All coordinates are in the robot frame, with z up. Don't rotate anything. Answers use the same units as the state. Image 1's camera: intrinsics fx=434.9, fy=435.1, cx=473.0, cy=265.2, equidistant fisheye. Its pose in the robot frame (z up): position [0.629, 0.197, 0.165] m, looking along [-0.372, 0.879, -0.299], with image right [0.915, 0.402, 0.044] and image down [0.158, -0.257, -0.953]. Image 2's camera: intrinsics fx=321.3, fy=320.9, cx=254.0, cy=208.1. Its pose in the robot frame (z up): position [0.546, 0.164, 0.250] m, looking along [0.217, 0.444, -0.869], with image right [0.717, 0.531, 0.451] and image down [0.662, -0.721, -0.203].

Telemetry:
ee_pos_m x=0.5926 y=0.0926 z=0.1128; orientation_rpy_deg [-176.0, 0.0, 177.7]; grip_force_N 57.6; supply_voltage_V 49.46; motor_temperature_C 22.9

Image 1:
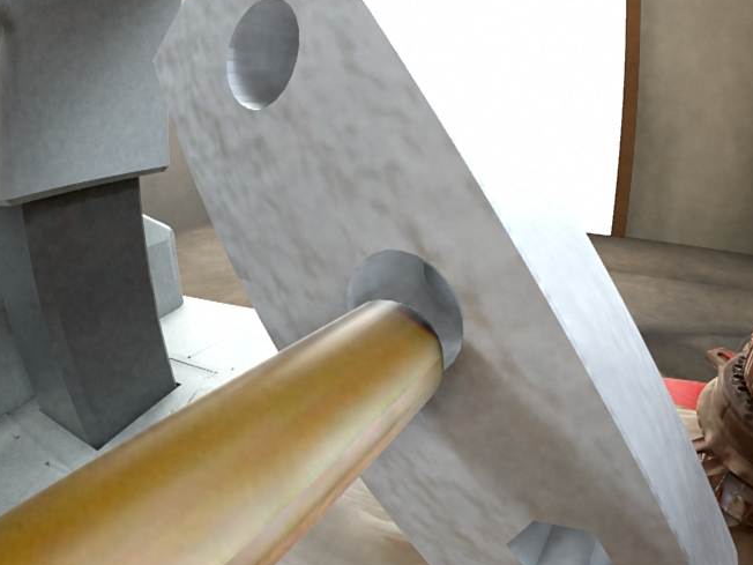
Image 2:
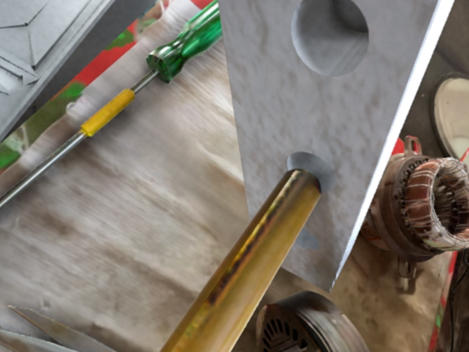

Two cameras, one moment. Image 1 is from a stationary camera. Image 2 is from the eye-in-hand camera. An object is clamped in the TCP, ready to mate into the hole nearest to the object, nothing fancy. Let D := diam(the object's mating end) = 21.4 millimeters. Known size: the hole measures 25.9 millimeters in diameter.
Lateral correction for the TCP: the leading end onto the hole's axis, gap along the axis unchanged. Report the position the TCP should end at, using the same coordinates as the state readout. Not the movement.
x=0.5909 y=0.0926 z=0.1177
